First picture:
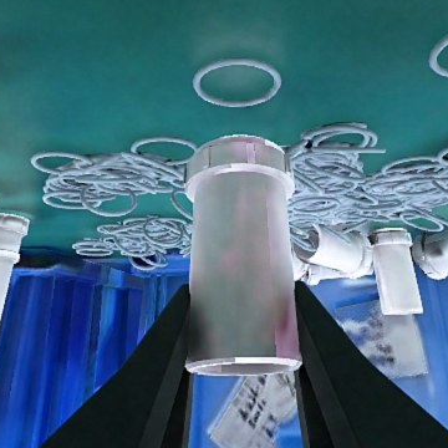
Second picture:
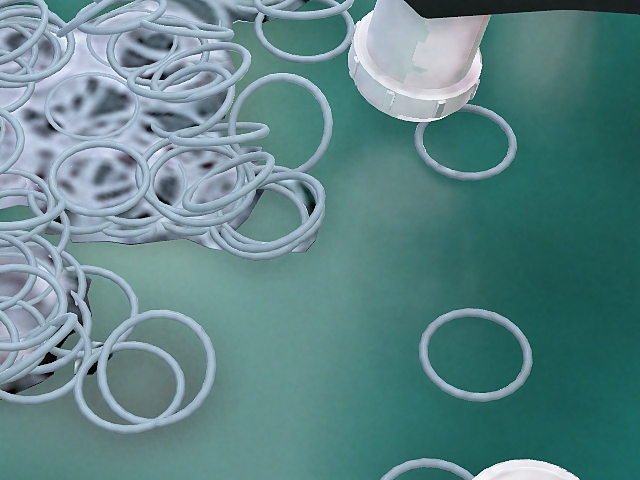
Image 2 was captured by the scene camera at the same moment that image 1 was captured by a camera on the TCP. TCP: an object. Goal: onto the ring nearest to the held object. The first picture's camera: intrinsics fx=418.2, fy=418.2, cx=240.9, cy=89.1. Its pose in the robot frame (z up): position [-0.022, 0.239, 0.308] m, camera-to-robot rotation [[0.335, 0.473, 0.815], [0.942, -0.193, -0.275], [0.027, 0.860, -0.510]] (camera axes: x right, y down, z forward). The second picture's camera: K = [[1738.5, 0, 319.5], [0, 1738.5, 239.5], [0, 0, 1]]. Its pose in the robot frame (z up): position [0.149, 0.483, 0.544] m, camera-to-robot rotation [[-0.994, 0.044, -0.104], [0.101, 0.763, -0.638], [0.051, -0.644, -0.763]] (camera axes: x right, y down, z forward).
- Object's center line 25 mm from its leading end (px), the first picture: (241, 247)
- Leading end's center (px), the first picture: (239, 159)
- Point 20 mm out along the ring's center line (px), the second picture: (476, 78)
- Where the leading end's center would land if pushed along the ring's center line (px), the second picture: (402, 125)
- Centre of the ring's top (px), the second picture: (466, 138)
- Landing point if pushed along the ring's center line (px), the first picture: (238, 112)
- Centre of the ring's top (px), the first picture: (237, 86)
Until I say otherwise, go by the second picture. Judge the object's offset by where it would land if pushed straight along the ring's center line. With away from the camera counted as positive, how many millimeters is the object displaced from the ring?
1.3 mm
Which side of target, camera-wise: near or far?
Far.
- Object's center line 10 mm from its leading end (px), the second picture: (418, 50)
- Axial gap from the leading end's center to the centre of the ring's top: 1.51 cm
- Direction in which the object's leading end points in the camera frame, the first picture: [-0.02, -0.77, 0.64]
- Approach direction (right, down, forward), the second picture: [-0.05, 0.64, 0.76]
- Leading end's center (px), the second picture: (407, 80)
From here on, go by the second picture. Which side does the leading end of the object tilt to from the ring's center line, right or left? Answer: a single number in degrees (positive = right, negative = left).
-9
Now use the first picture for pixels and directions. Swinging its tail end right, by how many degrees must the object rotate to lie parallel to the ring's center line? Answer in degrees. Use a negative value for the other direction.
0
